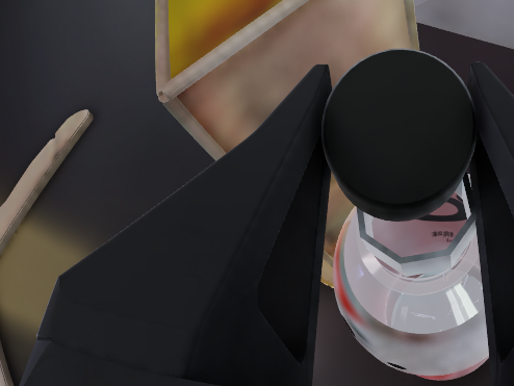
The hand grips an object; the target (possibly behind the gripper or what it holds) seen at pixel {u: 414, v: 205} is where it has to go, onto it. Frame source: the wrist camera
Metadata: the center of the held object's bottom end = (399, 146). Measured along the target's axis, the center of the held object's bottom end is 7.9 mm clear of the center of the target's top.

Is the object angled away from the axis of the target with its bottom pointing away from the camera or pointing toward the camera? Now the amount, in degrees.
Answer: Away, 14°
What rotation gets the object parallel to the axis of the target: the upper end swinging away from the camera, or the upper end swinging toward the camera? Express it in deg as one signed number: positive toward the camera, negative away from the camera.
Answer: -14
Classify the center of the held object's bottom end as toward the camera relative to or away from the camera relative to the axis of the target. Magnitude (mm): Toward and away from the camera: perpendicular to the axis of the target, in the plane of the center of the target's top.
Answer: Away, 11.3 mm
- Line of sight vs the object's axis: 14°
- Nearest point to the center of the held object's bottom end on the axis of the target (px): (411, 192)
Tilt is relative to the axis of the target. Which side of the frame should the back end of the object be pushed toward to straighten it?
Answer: Left
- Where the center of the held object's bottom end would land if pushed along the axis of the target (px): (403, 161)
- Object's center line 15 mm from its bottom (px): (399, 127)
